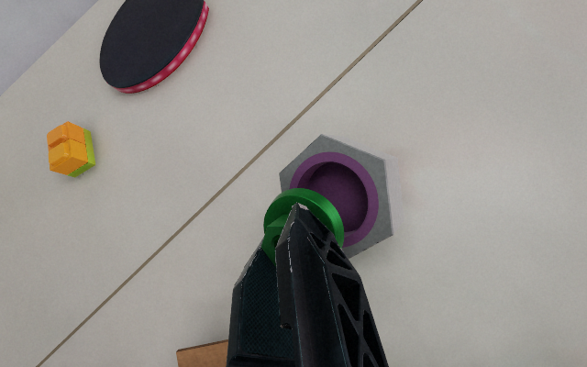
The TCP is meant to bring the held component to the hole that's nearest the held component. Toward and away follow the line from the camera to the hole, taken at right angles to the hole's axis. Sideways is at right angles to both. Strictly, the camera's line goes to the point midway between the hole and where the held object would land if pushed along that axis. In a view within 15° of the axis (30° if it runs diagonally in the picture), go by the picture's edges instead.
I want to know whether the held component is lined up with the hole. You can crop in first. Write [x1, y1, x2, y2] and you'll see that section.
[240, 130, 410, 300]
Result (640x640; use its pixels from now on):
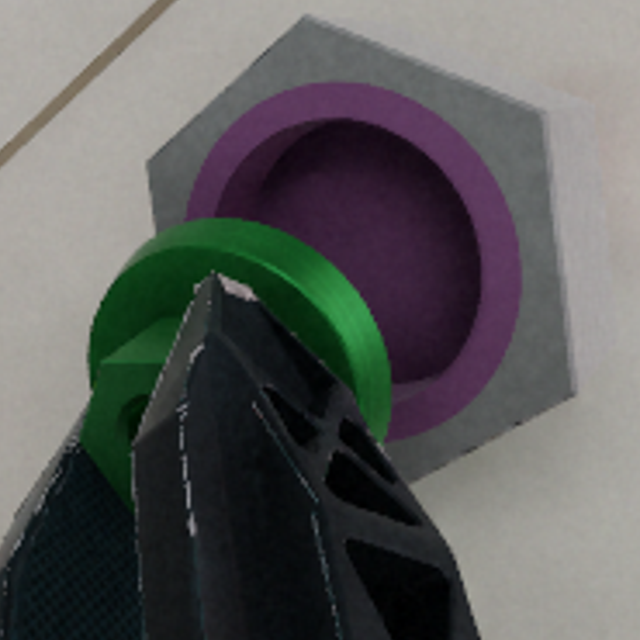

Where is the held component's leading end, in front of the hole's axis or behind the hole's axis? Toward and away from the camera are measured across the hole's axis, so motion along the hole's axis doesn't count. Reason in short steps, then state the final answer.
Leading end at (238, 368), hole at (334, 265)
Gap along the axis ≈ 20.8 mm
Pushed straight in, it lands at (307, 332)
Its miss has a component of 54.0 px away from the viewer
Scale that way ≈ 5.91 px/mm
Offset = 54.0 / 5.91 = 9.1 mm
So: Behind

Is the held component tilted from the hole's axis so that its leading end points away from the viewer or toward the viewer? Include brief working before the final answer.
Leading end at (238, 368)
10 mm back along its center line: (206, 399)
If it were straight, that would be at (197, 389)
The difference has a component of 3.0 px toward the viewer
At about 6.45 px/mm, that's 3.0 / 6.45 = 0.5 mm
Its rear end leans asin(0.5 / 10) = 3° that way, so its leading end points away from the viewer
So: Away

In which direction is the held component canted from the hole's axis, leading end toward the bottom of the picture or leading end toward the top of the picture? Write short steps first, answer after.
Leading end at (238, 368)
10 mm back along its center line: (206, 399)
If it were straight, that would be at (197, 389)
The difference has a component of 12.4 px toward the bottom of the picture
At about 8.18 px/mm, that's 12.4 / 8.18 = 1.5 mm
Its rear end leans asin(1.5 / 10) = 9° that way, so its leading end points toward the top of the picture
So: Up

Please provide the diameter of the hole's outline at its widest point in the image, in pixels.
296 px

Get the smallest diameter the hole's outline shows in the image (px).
264 px

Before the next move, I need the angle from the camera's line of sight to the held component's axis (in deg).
33 degrees

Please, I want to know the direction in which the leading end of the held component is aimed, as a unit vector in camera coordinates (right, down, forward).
[0.43, -0.23, 0.87]

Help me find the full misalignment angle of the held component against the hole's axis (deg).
9 degrees
